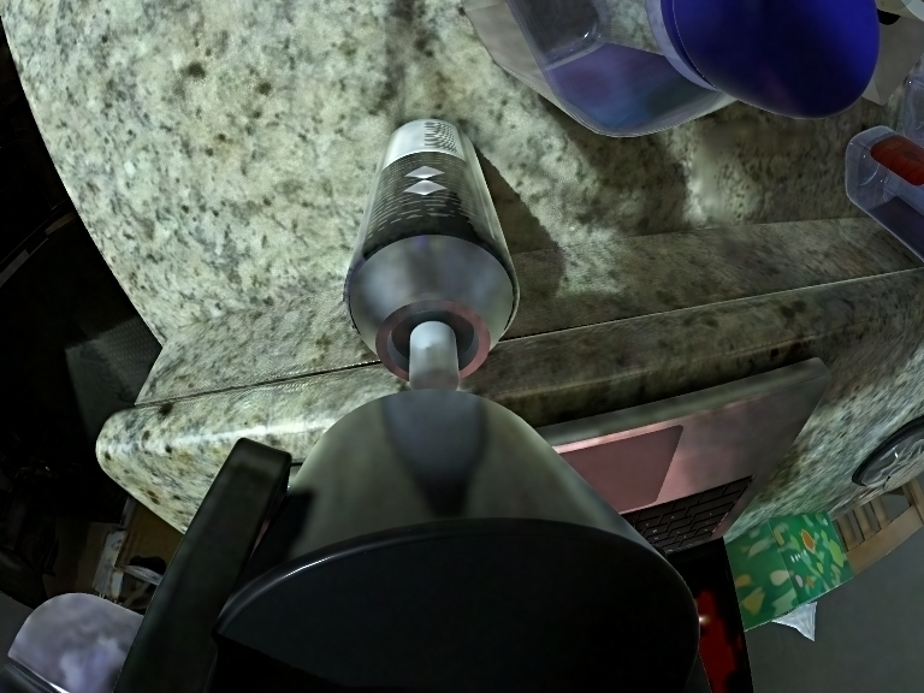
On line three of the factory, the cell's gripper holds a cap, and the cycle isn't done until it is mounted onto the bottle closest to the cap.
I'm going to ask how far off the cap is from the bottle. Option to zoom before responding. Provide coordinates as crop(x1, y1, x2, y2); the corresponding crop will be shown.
crop(240, 253, 680, 693)
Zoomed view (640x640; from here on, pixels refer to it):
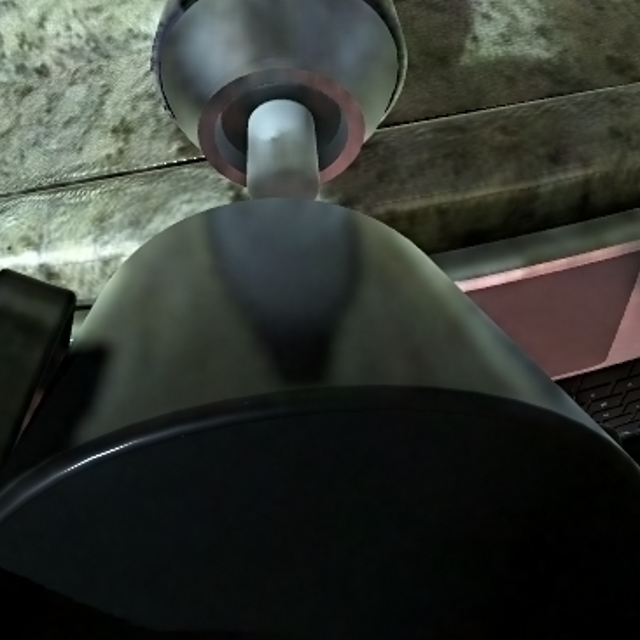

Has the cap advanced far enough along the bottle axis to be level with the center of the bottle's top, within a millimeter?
no

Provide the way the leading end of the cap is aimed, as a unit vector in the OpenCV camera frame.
[-0.13, -0.10, 0.99]

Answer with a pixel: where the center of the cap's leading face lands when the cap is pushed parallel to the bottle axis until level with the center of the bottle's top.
[272, 193]

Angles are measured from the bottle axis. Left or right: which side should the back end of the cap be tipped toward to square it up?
Left

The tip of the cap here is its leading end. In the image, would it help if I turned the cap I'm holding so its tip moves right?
Yes

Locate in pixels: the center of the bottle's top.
[283, 194]

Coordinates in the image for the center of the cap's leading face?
[279, 391]

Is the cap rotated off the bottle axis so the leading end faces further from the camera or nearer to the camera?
further

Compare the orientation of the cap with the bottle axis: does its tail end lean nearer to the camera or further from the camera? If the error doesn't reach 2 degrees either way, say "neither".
nearer

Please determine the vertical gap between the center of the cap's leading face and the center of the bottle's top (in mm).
34.6 mm

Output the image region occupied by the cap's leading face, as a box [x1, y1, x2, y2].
[80, 197, 469, 538]

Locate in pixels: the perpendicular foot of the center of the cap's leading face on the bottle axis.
[293, 392]
